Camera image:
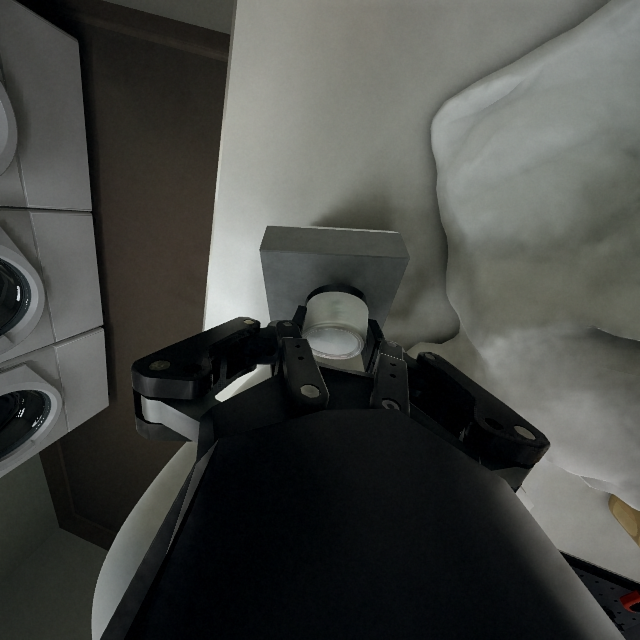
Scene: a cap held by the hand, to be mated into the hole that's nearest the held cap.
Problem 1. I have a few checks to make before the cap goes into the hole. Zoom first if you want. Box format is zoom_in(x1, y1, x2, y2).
zoom_in(270, 240, 400, 370)
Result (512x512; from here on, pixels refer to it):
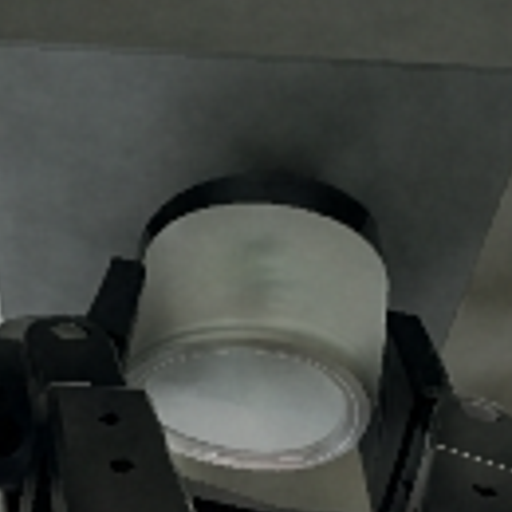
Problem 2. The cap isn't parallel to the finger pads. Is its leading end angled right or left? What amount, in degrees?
0.0 degrees
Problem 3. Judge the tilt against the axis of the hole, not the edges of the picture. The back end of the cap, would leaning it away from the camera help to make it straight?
No
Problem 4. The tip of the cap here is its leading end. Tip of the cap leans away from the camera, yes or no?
No
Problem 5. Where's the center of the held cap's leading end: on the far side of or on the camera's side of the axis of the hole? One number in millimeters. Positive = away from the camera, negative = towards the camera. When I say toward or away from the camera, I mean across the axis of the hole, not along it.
+0.5
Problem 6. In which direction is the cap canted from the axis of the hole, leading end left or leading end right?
Right
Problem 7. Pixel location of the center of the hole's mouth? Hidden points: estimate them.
[259, 267]
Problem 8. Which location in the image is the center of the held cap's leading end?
[263, 286]
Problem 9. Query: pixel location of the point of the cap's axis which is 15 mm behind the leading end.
[255, 353]
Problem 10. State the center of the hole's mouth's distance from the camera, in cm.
17.6 cm
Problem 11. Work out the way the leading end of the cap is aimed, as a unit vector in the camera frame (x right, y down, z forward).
[0.13, -0.79, 0.59]
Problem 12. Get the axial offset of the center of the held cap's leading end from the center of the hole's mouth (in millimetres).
4.4
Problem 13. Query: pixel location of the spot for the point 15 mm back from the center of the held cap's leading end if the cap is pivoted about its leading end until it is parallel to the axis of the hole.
[266, 350]
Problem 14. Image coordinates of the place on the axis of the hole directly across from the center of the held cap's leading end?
[260, 284]
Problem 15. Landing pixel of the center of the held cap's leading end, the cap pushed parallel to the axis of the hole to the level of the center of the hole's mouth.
[262, 268]
